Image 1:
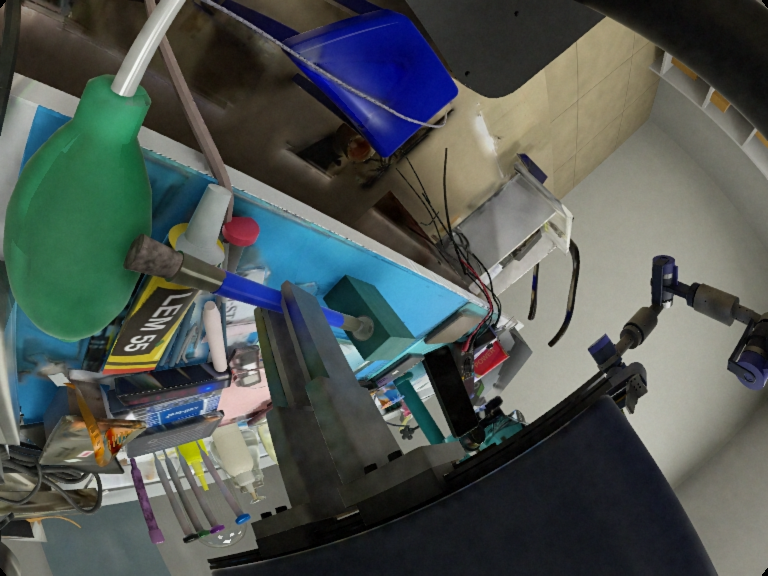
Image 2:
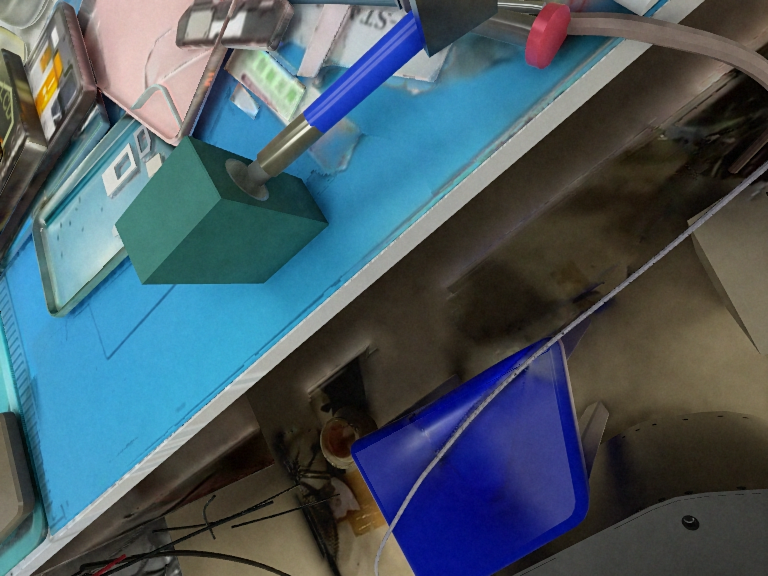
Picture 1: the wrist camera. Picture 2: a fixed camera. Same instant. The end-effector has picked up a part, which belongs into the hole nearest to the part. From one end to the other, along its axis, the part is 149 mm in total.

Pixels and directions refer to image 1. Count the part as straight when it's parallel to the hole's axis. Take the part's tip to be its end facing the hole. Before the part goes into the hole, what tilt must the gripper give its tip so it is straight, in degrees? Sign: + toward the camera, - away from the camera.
+5°

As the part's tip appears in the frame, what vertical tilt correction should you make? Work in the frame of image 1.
Tip tilted up

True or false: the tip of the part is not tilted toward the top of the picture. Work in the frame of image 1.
True

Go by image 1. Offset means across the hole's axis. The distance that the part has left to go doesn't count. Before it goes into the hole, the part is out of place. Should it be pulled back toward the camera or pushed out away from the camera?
Pulled back

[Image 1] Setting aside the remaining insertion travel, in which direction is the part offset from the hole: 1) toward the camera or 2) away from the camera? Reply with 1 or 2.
2

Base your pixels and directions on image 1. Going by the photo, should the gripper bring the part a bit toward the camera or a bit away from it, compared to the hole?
A bit toward the camera, 2.0 mm.

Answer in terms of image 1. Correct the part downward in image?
Yes

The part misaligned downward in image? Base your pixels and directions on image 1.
No

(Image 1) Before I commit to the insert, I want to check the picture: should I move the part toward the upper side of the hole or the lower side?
Move it toward the lower side in the picture.
